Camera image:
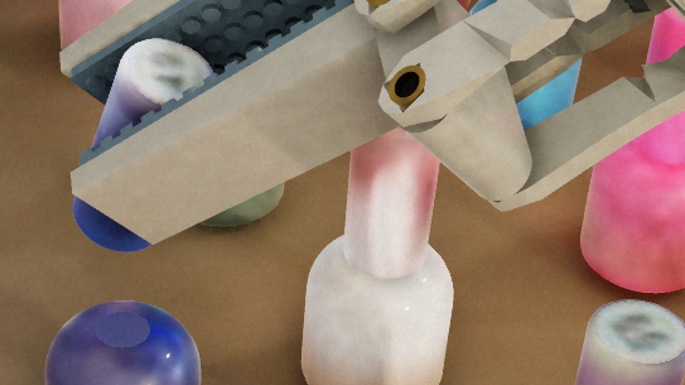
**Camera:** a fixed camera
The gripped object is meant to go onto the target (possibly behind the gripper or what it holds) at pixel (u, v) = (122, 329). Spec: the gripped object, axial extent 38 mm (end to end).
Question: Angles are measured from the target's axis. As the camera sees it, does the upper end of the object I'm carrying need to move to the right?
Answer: No
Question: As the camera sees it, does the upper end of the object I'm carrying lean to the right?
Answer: Yes
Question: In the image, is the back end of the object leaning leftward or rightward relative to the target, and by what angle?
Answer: Rightward, 13.6°
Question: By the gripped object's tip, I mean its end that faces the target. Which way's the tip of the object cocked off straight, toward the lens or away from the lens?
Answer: Away
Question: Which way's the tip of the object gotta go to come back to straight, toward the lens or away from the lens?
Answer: Toward
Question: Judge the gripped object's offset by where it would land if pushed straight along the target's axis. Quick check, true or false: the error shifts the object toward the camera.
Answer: False
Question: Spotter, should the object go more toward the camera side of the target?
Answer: Yes
